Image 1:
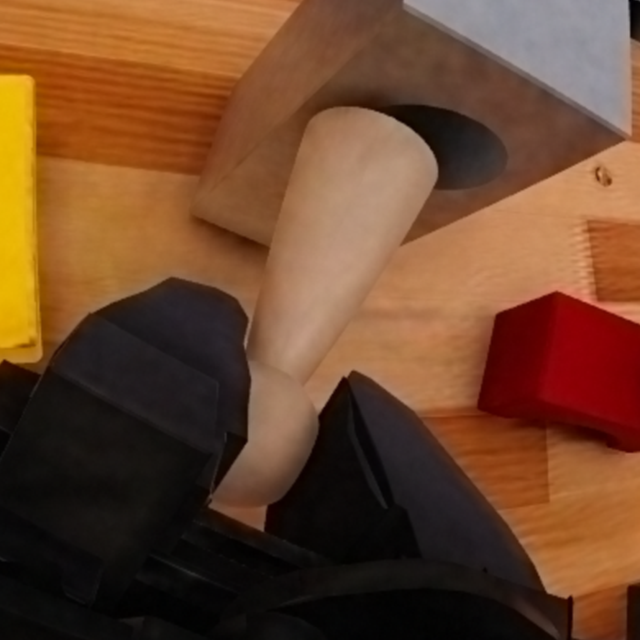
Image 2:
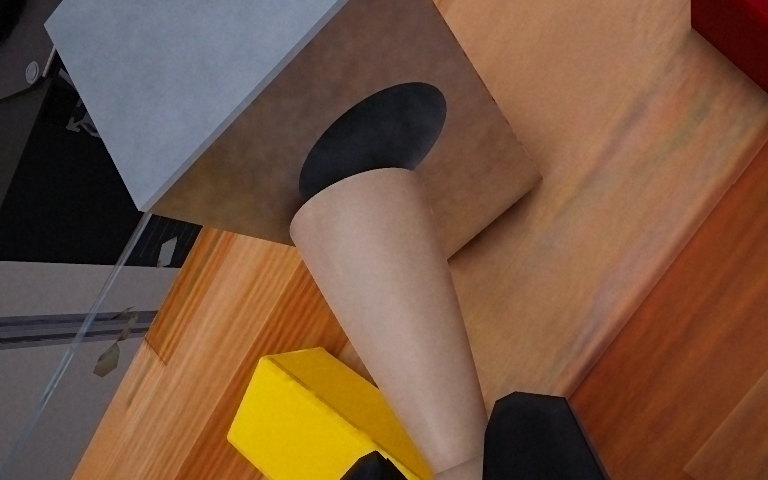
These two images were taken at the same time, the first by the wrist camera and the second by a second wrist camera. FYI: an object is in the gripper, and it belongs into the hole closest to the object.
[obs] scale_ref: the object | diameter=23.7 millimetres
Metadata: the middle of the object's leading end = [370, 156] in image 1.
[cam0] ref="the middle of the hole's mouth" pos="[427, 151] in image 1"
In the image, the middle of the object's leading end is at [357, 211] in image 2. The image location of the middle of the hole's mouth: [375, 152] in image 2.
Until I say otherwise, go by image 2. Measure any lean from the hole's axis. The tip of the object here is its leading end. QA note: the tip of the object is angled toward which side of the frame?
Right
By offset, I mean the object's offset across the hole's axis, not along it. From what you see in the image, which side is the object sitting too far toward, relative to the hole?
The left
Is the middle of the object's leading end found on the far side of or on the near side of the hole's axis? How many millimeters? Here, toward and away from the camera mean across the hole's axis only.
5.0 mm to the far side
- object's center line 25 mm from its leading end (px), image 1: [315, 280]
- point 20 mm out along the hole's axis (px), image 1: [406, 257]
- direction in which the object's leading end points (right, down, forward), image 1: [0.38, -0.73, 0.57]
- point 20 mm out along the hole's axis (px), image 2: [448, 247]
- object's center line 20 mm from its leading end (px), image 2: [404, 319]
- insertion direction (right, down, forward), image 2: [-0.54, -0.75, 0.37]
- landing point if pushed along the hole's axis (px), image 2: [345, 193]
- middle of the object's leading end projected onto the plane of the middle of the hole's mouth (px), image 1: [375, 136]
